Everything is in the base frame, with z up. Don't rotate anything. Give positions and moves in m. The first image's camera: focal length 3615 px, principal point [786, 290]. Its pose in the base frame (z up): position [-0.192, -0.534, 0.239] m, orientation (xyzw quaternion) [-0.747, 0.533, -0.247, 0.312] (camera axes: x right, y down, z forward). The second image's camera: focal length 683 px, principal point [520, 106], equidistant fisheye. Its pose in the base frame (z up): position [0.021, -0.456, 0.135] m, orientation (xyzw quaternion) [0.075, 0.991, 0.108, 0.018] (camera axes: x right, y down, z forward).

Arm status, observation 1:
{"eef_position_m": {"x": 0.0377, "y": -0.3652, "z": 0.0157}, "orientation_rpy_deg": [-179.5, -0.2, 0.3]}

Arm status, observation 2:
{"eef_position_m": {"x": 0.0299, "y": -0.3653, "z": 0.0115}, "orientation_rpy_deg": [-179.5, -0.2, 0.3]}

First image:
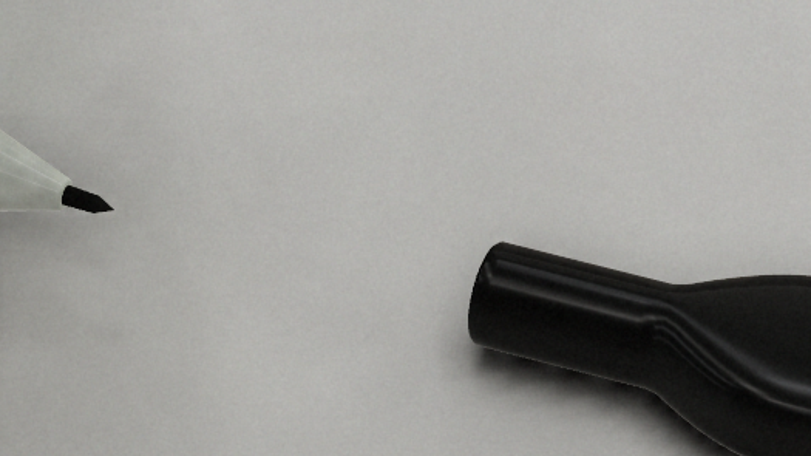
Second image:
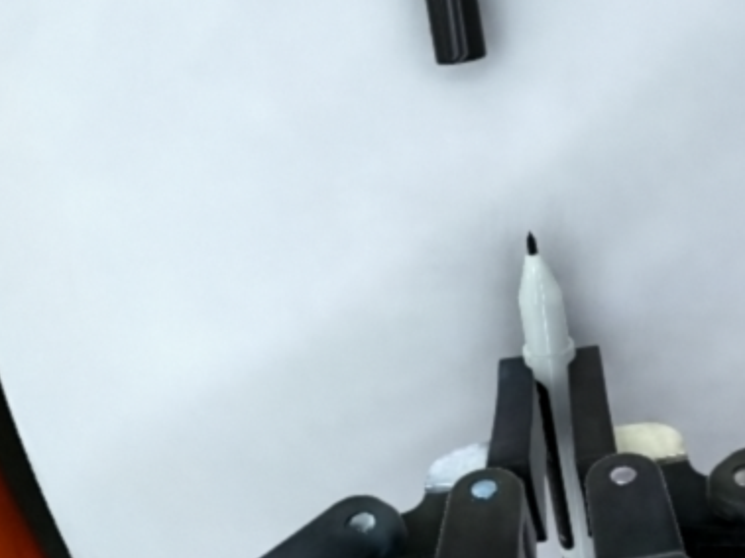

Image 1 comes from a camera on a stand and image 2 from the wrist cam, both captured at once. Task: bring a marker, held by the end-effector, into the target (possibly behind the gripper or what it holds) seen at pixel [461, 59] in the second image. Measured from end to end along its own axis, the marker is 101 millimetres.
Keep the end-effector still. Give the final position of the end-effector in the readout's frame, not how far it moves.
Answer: {"x": 0.0299, "y": -0.3653, "z": 0.0115}
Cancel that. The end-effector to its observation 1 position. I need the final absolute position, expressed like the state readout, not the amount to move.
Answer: {"x": 0.0377, "y": -0.3652, "z": 0.0157}
